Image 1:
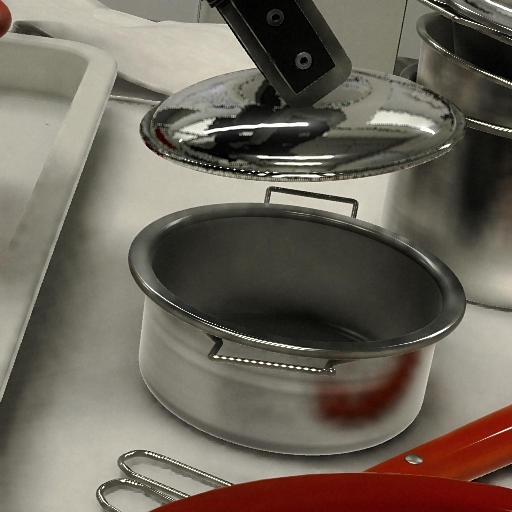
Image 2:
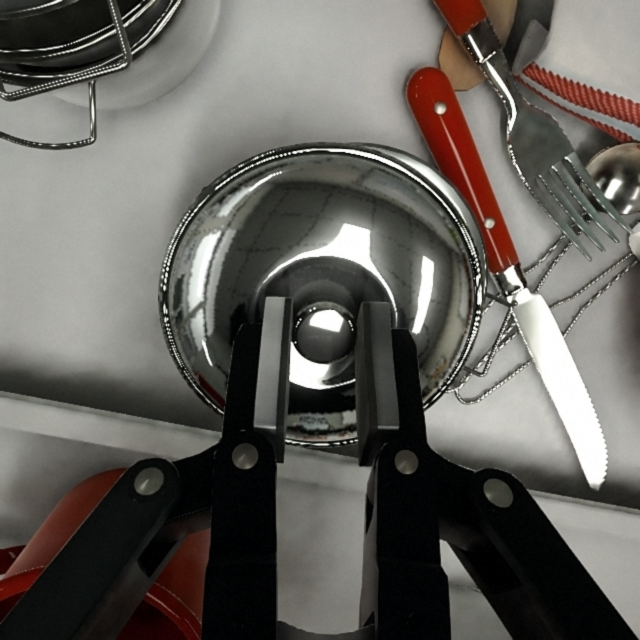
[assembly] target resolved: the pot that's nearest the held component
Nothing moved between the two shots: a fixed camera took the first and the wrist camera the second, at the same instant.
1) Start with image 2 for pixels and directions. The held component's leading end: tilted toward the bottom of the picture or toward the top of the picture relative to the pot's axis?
up
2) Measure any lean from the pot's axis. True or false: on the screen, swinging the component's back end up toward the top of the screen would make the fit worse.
False
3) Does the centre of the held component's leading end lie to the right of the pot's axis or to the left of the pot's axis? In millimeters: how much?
left, 15.1 mm
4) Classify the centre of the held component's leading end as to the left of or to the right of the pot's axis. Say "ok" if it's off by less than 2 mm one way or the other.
left
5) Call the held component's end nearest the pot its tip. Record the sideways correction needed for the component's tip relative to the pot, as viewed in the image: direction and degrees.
Left, 2°
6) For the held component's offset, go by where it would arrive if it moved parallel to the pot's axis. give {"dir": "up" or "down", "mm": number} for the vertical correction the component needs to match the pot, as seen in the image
{"dir": "up", "mm": 0.8}
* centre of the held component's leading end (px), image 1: (302, 126)
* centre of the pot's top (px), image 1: (298, 267)
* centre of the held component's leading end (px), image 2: (322, 310)
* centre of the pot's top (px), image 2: (355, 285)
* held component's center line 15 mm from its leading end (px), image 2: (324, 330)
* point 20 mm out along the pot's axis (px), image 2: (363, 295)
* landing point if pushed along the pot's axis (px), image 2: (314, 287)
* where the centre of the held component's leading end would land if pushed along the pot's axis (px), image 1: (283, 245)
